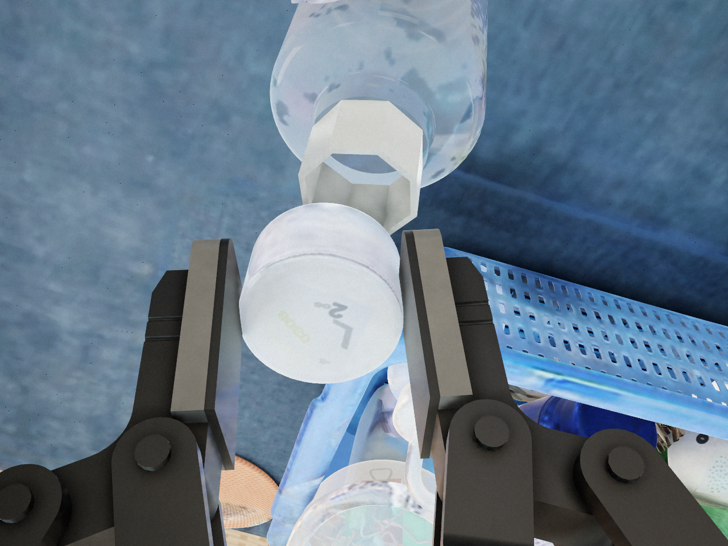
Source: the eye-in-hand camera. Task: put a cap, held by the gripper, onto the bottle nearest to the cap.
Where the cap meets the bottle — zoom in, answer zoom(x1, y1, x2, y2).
zoom(160, 90, 480, 410)
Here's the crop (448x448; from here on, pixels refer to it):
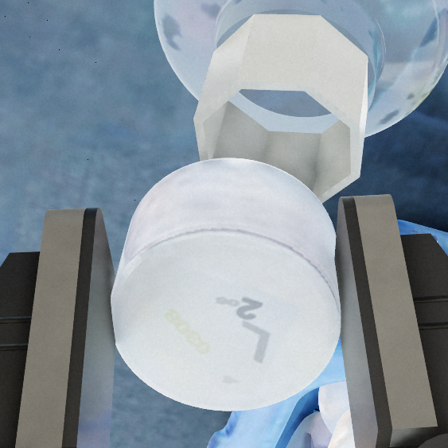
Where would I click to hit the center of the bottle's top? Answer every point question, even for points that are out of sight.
(276, 149)
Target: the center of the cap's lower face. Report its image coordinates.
(233, 245)
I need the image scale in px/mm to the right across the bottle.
6.4
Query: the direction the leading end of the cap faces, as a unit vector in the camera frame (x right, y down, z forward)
[0.01, -0.56, 0.83]
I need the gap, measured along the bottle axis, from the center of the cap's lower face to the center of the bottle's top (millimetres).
10.1 mm
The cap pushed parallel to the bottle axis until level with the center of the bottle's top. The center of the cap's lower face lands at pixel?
(242, 202)
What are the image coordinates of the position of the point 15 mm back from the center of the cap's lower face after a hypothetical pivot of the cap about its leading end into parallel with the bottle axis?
(217, 318)
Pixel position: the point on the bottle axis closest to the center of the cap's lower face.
(267, 193)
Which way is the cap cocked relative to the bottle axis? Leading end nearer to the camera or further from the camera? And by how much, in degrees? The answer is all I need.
Further, 13.8°
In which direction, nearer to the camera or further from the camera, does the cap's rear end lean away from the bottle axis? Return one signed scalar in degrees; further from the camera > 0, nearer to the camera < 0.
-13.8
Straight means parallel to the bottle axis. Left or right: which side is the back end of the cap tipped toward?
Right
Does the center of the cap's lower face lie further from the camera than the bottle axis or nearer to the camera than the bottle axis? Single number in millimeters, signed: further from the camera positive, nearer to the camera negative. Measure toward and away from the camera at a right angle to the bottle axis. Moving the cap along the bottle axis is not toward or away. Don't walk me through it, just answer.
+13.0
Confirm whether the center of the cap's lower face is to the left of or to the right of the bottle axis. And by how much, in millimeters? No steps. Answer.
Left, 3.5 mm
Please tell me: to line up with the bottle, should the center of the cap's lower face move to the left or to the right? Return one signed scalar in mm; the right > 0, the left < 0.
+3.5
